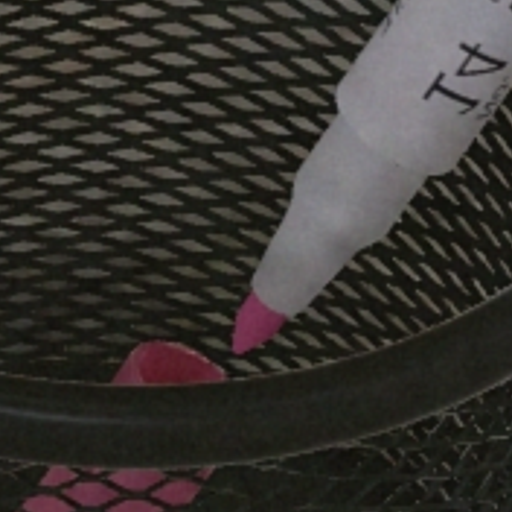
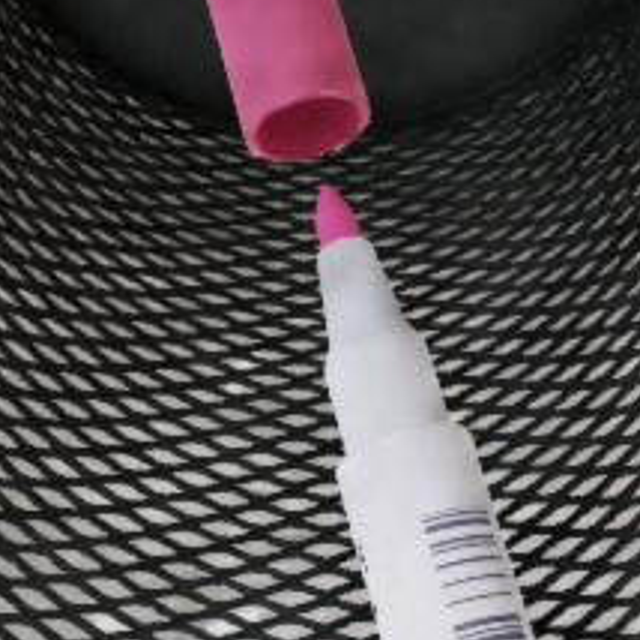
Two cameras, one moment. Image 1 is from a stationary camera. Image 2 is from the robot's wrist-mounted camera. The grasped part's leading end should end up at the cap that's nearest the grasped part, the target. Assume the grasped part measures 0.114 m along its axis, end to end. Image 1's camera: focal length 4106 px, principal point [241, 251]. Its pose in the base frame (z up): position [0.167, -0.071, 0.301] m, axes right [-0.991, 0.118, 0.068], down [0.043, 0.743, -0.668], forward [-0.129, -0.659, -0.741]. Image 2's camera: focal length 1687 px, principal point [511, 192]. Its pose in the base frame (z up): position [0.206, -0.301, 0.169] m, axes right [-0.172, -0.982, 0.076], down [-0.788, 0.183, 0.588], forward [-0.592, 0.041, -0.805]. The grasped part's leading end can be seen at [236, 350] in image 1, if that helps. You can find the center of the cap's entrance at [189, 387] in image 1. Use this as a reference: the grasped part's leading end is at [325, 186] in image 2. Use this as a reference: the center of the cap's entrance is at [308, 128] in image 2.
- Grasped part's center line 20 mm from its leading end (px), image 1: [367, 167]
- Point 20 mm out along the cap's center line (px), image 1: [316, 206]
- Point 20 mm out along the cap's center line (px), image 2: [369, 340]
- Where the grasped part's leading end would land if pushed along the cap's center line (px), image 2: [311, 136]
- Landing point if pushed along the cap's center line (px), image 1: [206, 394]
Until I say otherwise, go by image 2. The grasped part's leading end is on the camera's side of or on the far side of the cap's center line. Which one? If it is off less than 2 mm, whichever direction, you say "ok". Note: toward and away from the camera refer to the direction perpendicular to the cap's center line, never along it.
ok
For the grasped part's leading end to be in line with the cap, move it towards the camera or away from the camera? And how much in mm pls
1.6 mm towards
